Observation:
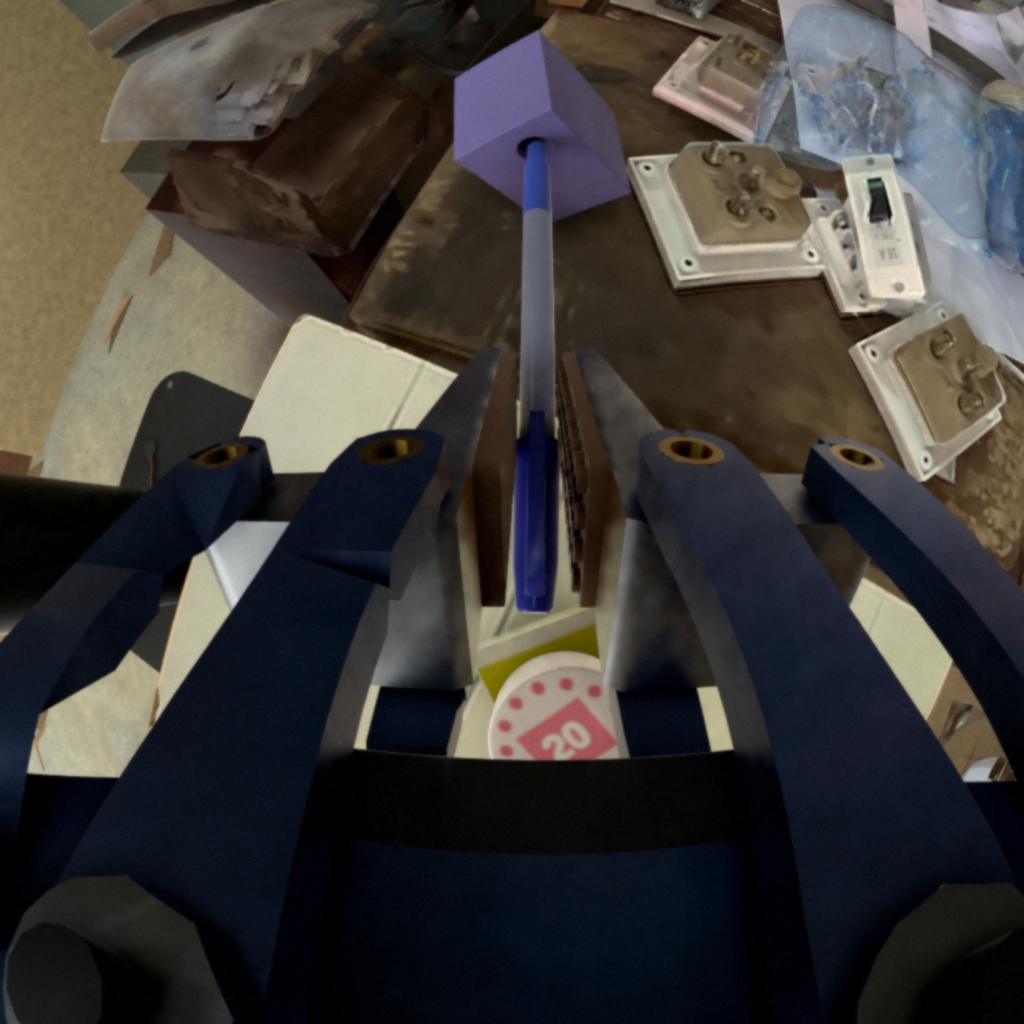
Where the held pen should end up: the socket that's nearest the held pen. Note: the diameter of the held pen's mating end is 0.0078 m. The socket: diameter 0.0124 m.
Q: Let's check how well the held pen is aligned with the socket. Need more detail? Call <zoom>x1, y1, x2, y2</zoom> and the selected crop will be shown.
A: <zoom>460, 90, 610, 240</zoom>
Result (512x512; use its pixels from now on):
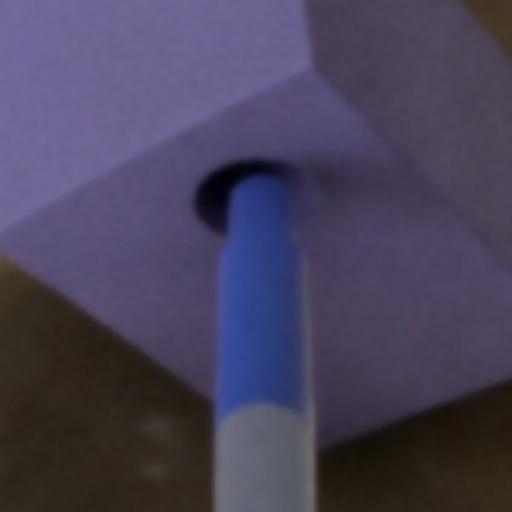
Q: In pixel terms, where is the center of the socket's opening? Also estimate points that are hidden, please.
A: [256, 200]
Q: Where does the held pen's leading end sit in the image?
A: [261, 193]
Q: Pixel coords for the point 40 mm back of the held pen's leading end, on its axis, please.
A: [264, 460]
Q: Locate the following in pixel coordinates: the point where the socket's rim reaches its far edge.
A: [261, 240]
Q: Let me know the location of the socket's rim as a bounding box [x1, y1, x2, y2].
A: [192, 158, 320, 239]
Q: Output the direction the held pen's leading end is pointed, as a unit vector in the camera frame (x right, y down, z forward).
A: [0.02, -0.97, 0.24]
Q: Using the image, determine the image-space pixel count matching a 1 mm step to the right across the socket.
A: 10.3
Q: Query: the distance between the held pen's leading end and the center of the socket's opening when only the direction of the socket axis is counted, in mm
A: 3.2 mm
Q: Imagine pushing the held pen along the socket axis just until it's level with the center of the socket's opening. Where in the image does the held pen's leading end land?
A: [259, 171]
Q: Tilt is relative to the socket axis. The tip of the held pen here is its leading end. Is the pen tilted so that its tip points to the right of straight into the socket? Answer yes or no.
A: yes
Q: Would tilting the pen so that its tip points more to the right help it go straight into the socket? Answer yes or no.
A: no
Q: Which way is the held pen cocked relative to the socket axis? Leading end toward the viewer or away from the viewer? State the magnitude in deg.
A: Away, 12°
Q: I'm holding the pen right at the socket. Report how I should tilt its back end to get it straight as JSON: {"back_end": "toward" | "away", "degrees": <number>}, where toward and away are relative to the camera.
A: {"back_end": "away", "degrees": 12}
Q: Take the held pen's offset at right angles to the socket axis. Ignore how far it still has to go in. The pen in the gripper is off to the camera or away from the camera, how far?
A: To the camera, 4.3 mm.
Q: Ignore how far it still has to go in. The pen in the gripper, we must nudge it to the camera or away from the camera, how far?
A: Away from the camera, 4.3 mm.
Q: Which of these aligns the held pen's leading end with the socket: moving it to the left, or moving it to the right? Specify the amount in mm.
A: Left, 0.5 mm
